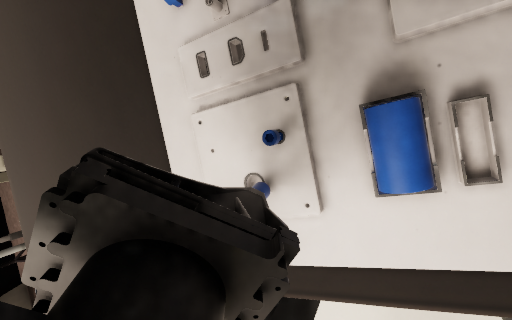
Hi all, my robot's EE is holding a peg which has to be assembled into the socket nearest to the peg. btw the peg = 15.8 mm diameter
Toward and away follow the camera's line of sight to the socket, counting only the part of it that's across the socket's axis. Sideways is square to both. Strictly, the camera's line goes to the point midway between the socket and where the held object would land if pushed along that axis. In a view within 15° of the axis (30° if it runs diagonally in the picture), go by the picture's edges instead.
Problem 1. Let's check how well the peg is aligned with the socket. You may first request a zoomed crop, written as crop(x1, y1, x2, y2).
crop(200, 140, 300, 240)
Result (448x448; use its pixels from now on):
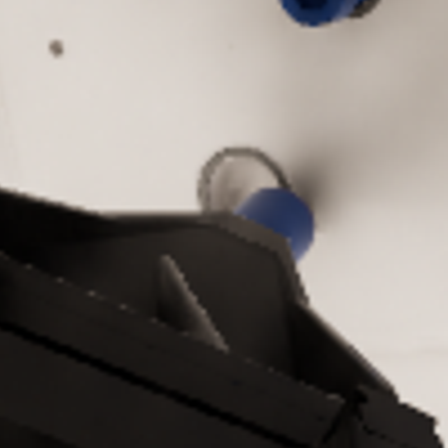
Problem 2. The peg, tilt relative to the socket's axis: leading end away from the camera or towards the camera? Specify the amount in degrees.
Can't tell exactly from this view: somewhere between 5 degrees towards and 23 degrees away. A closer look or another angle would help.
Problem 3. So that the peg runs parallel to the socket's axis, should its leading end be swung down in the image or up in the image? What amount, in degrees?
Unclear from this view: somewhere between 14 degrees up and 14 degrees down. I'd look again from closer, or from another side.
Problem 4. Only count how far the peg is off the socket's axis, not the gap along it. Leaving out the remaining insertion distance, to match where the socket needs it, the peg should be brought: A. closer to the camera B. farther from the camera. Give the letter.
B
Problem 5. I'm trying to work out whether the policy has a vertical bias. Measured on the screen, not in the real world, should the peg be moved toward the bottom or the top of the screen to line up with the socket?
Top
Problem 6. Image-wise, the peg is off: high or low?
Low
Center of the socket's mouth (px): [243, 197]
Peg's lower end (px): [277, 225]
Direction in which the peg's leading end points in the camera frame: [0.32, -0.21, 0.92]
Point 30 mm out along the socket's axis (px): [170, 234]
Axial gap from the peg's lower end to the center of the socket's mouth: 5.8 mm
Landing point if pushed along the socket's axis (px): [289, 218]
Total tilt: 8 degrees
